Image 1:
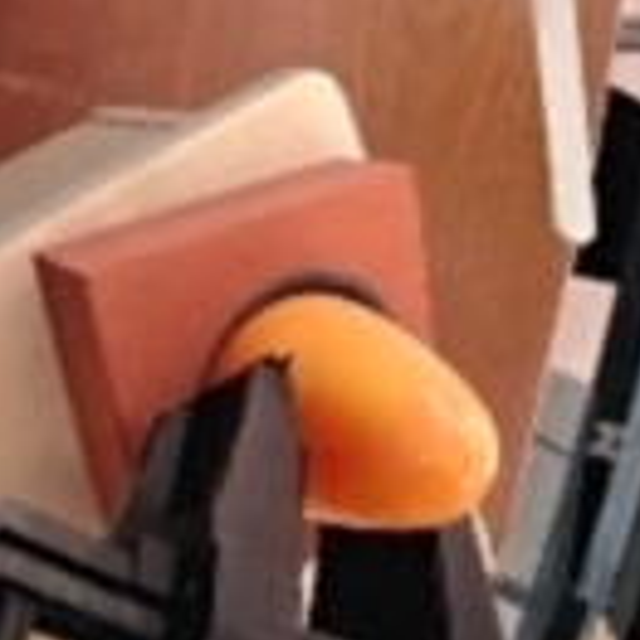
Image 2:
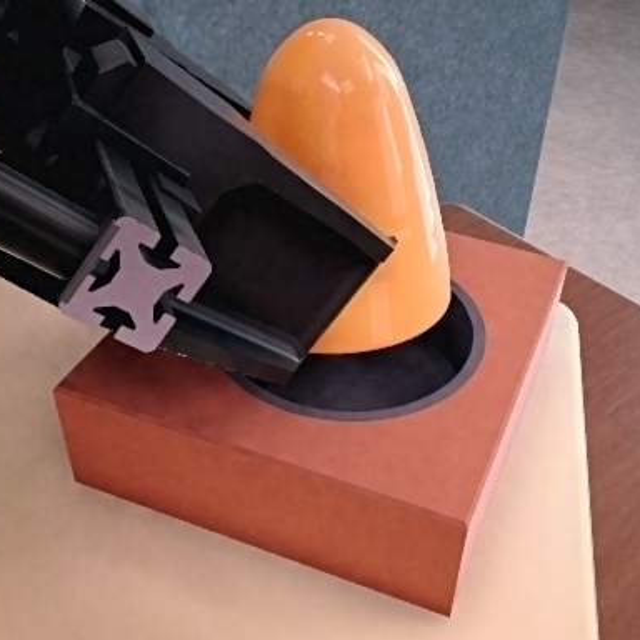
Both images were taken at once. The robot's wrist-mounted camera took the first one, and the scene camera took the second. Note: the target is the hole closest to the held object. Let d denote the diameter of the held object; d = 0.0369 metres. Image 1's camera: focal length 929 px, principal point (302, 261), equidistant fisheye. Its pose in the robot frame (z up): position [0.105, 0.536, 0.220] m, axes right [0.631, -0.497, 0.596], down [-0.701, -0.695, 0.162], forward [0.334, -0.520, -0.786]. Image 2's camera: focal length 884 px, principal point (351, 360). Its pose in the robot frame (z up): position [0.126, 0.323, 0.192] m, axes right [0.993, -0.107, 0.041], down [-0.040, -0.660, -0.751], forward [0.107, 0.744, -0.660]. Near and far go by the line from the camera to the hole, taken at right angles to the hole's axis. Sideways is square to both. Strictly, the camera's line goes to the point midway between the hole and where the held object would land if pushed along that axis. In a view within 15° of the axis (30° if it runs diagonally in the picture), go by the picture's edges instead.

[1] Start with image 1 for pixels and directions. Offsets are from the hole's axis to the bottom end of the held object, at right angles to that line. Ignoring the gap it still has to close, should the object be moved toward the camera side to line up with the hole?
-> No
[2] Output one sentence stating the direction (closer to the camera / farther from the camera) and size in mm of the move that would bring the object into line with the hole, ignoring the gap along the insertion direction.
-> Move it 3 mm farther from the camera.
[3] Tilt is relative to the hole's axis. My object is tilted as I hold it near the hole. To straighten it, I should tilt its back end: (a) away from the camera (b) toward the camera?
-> a
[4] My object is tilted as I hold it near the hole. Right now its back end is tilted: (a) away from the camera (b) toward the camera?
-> b
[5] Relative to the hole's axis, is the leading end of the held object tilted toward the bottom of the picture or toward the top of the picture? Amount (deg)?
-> 0°
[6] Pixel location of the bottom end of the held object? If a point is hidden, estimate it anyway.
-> (303, 400)
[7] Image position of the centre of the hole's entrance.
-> (308, 400)
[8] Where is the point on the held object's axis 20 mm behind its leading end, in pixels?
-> (368, 428)
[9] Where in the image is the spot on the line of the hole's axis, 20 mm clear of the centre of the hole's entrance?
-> (385, 435)
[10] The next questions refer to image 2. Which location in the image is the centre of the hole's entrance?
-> (347, 323)
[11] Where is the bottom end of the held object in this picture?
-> (338, 302)
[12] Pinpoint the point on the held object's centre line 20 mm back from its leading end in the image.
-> (334, 189)
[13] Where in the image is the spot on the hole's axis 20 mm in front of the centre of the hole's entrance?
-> (353, 220)
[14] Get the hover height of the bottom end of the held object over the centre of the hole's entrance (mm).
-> 2
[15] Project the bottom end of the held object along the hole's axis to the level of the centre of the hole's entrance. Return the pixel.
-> (338, 313)
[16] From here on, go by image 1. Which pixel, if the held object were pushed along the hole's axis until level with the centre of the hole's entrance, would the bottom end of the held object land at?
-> (295, 396)
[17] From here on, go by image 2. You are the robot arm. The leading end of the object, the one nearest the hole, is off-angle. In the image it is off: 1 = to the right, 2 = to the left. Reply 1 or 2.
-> 1
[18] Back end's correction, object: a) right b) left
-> a
